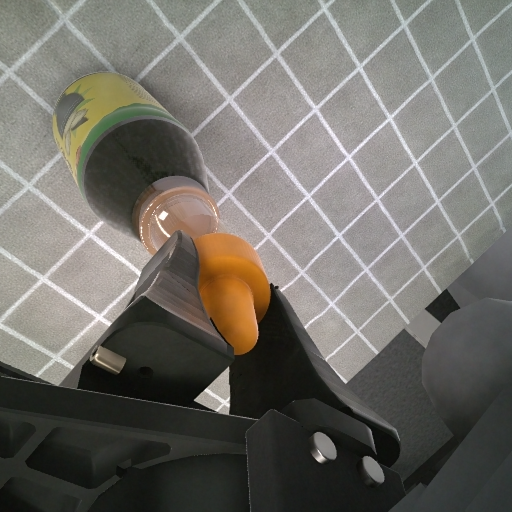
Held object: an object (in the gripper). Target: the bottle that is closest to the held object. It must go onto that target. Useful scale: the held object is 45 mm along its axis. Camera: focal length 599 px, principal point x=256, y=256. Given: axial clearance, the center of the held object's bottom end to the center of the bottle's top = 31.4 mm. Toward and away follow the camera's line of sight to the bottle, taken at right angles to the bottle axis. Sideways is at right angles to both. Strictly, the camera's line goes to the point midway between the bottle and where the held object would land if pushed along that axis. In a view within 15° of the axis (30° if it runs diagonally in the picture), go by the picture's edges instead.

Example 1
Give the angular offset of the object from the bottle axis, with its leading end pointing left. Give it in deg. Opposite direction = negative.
-7
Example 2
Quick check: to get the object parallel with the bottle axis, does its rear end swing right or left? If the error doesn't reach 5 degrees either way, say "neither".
right
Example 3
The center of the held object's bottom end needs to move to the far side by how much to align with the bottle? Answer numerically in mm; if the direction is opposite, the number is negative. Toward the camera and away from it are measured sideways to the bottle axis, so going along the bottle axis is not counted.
-2.6
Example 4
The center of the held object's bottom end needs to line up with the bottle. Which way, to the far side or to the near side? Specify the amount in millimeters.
near side, 2.6 mm
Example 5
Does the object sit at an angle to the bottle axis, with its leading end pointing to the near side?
no
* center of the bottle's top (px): x=183, y=228
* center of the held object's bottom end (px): x=216, y=275
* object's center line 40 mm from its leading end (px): x=237, y=335
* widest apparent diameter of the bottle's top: 69 px
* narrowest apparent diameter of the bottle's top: 58 px
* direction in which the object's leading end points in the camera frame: [-0.21, -0.38, 0.90]
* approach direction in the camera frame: [-0.42, -0.47, 0.77]
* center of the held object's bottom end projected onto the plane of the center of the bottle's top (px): x=185, y=234
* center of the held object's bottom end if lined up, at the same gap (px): x=213, y=270
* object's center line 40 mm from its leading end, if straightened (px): x=267, y=345
